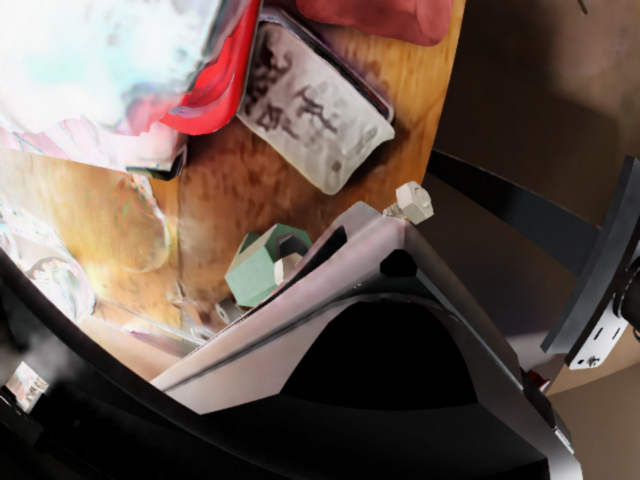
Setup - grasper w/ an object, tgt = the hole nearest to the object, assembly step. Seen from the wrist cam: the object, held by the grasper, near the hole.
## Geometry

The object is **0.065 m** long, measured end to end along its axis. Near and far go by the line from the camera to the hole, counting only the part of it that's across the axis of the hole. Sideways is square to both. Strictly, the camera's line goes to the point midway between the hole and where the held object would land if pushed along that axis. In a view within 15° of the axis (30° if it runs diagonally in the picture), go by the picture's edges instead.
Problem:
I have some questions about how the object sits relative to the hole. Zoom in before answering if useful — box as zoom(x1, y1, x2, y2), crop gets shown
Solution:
zoom(190, 220, 360, 390)
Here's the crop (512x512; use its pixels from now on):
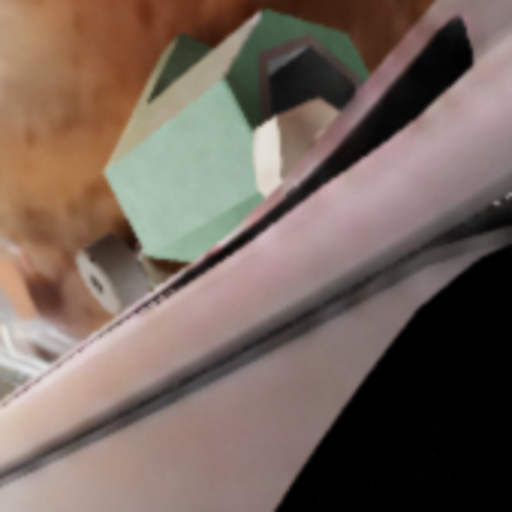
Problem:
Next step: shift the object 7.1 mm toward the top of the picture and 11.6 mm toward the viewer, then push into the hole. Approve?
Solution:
No. That move goes the wrong way. Move the object 7.1 mm toward the top of the picture and 11.6 mm away from the viewer. Then slide it straight in.
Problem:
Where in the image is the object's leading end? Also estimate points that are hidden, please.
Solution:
[299, 170]
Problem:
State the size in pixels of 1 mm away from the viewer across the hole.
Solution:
4.9
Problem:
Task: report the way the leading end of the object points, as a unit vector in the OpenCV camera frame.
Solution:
[-0.64, 0.42, 0.64]
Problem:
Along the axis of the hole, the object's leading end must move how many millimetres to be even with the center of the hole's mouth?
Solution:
2.0 mm
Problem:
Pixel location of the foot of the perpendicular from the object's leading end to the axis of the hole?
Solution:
[323, 95]
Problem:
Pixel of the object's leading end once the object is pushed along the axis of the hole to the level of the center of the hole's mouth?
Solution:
[291, 175]
